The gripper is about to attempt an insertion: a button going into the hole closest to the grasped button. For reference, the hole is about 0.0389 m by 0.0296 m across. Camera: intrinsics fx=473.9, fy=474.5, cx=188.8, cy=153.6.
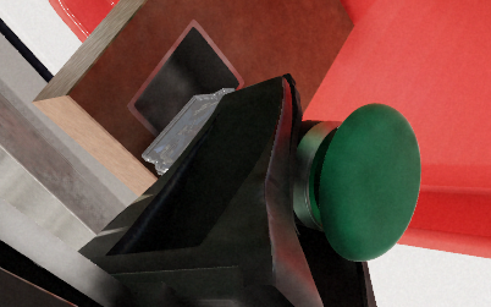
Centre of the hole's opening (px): [190, 93]
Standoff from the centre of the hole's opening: 1.6 mm
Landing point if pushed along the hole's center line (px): [187, 152]

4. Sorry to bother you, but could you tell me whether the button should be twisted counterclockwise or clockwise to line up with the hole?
Counterclockwise

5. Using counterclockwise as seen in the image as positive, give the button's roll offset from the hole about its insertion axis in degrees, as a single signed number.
-5

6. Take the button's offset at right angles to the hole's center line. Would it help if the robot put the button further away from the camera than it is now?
Yes

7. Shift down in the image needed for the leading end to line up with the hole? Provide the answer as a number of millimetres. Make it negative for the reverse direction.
-21.1

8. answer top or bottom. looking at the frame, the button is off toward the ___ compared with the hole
bottom

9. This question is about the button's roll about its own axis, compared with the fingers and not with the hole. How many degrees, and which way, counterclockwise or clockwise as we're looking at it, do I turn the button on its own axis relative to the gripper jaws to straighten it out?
7 degrees counterclockwise

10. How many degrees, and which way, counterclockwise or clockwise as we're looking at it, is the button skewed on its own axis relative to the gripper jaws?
7 degrees clockwise
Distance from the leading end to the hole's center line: 21.3 mm
